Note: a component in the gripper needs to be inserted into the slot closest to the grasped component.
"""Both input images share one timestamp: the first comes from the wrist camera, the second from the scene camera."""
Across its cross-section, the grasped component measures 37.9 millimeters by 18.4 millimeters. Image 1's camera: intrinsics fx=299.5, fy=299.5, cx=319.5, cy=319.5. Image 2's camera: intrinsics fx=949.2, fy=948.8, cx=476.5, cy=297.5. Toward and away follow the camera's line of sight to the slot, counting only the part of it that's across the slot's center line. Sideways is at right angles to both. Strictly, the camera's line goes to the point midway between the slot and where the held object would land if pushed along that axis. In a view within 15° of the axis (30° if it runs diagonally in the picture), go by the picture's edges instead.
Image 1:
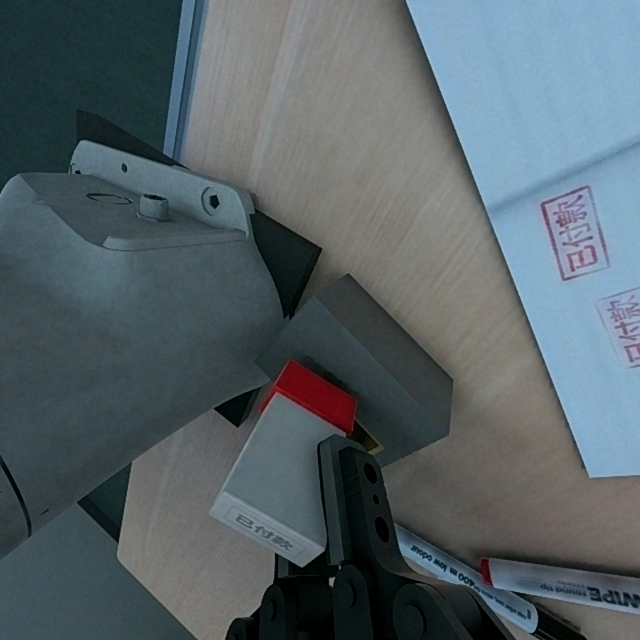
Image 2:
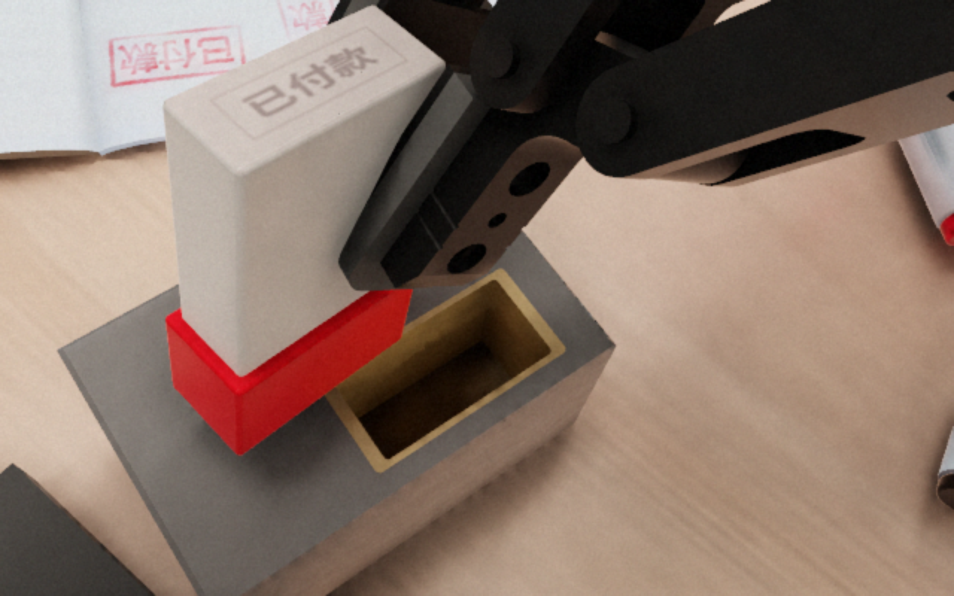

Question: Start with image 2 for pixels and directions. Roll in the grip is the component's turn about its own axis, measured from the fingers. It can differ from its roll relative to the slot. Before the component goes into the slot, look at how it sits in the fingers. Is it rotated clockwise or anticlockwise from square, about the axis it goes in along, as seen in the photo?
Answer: It's rotated anticlockwise from square.
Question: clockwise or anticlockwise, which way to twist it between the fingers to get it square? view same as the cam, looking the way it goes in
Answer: clockwise
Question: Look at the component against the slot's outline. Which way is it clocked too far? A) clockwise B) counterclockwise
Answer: B
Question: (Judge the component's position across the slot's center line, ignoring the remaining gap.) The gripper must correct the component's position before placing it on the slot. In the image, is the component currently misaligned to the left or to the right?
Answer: To the left
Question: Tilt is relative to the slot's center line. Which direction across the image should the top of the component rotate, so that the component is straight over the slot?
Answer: Left
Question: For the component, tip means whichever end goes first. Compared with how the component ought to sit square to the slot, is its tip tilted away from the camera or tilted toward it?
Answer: Toward it
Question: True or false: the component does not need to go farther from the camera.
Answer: False
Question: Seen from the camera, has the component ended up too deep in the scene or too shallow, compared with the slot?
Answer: Too shallow
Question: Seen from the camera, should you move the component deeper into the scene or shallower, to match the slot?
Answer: Deeper
